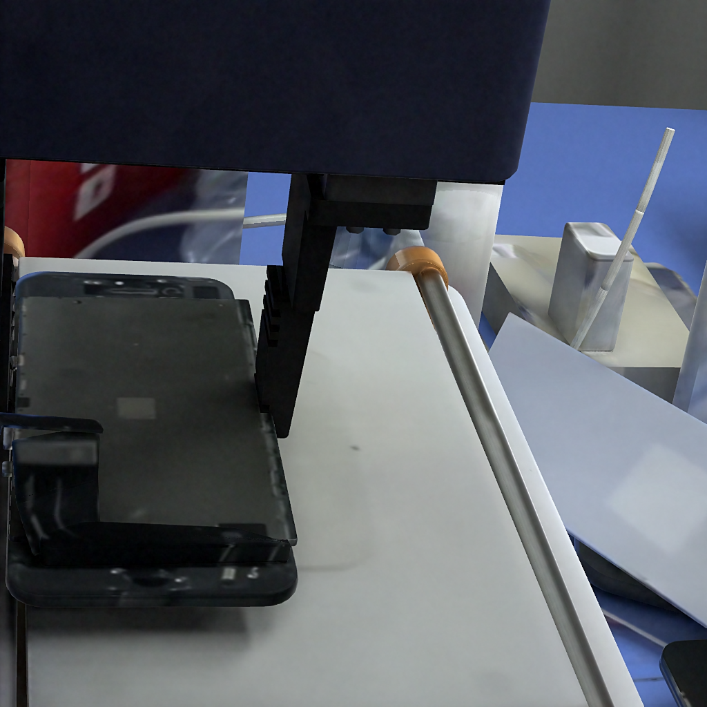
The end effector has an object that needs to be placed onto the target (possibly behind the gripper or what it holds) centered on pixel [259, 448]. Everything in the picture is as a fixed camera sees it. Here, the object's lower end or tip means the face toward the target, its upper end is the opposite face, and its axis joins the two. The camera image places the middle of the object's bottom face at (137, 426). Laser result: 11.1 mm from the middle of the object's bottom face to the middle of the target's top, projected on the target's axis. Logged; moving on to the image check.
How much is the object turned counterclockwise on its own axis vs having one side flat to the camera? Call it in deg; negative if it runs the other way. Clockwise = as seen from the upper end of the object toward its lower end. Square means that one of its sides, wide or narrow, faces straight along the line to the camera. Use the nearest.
5

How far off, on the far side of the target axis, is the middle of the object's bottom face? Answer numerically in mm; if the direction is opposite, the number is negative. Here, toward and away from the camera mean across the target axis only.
-12.2

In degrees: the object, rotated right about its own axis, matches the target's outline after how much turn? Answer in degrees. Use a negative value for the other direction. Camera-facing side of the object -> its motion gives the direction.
1

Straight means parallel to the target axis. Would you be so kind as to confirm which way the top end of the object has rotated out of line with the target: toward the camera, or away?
Toward

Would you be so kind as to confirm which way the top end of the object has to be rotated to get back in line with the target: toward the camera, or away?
Away

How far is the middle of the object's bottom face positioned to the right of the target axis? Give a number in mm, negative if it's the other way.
-29.0
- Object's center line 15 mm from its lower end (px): (141, 371)
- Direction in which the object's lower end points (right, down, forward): [-0.12, 0.85, 0.52]
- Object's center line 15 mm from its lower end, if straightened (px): (141, 370)
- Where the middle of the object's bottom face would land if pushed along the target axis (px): (134, 466)
